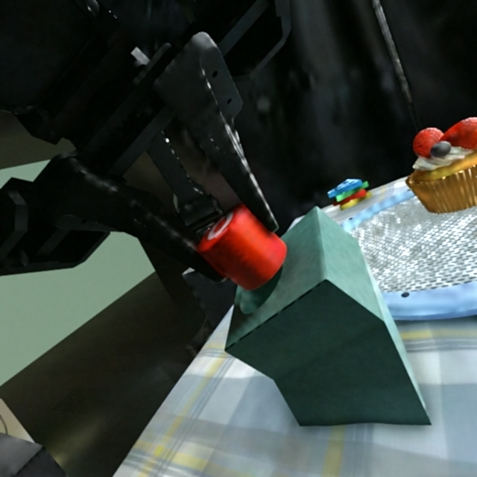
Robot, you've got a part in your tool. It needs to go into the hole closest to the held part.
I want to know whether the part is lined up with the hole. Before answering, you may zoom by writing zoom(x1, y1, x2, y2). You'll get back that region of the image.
zoom(170, 190, 320, 340)
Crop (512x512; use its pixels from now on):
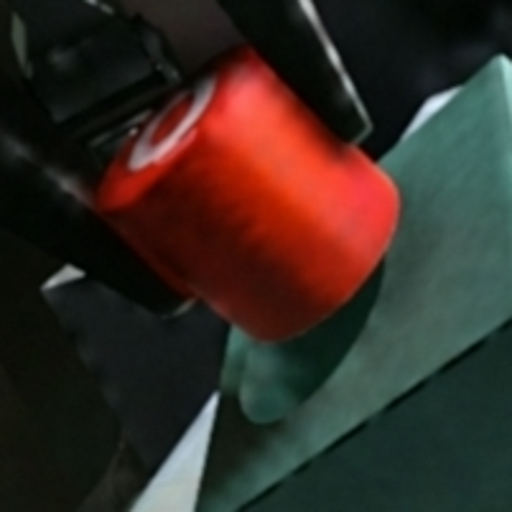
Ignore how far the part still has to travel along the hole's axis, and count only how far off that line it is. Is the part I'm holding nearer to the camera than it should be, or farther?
It's nearer than it should be.
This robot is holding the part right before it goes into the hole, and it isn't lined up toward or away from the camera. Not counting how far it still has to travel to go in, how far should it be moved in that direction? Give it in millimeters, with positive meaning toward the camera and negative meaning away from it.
-4 mm
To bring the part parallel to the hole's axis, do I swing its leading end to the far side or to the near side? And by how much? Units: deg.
4° to the near side
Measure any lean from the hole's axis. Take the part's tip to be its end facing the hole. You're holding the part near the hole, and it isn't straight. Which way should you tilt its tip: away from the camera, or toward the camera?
toward
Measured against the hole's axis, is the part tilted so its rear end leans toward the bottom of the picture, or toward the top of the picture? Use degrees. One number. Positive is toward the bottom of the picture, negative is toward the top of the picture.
-7
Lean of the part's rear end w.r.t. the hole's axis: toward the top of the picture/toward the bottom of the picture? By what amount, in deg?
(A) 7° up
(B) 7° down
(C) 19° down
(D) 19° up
A
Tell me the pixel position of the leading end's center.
x=318, y=259
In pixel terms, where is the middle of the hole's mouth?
x=309, y=322
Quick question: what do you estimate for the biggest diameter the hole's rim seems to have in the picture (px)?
225
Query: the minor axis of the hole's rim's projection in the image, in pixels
89
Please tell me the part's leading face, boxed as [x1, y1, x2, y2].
[243, 178, 401, 345]
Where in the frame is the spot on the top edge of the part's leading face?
x=385, y=180
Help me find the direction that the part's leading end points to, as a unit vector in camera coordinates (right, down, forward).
[0.70, 0.65, 0.31]
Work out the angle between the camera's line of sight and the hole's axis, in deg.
67
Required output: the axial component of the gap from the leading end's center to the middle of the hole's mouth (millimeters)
6
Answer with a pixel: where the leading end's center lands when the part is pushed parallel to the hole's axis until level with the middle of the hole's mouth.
x=351, y=282
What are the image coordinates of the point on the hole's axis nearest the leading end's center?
x=277, y=300
